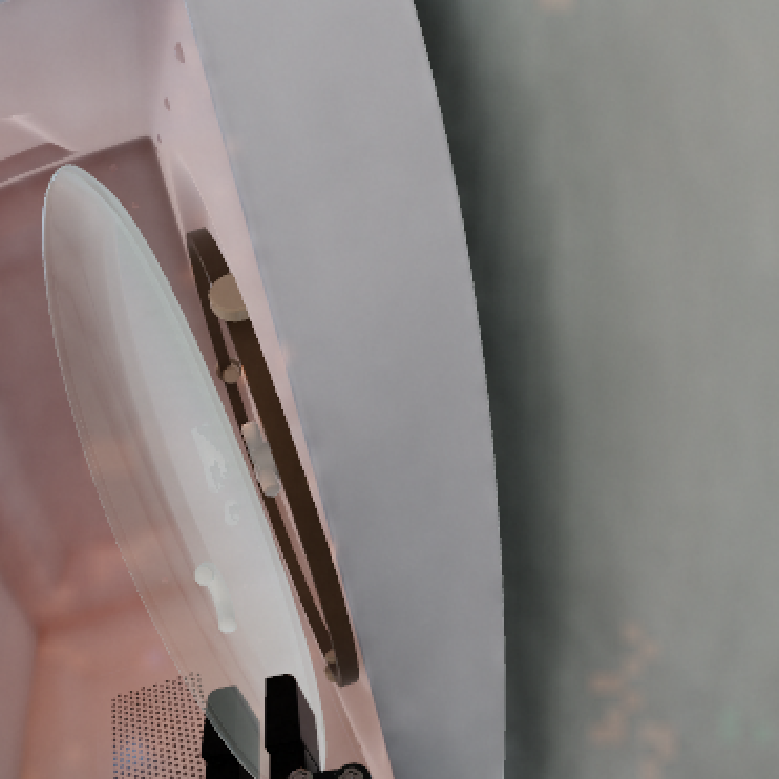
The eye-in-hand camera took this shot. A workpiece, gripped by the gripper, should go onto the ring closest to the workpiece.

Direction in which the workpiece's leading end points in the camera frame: [0.93, -0.36, 0.01]
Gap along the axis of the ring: 12 mm

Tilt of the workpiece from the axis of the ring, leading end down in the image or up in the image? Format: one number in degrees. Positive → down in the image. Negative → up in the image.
-2

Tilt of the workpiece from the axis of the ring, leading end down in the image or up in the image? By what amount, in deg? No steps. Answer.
2 deg up
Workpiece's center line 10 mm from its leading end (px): (202, 479)
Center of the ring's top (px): (257, 461)
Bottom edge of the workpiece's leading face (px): (326, 718)
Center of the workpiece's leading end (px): (227, 470)

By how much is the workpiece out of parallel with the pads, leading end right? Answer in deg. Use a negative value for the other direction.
81
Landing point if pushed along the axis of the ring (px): (257, 460)

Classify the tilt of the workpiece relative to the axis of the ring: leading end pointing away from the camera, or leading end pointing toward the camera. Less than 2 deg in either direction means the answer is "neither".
Toward
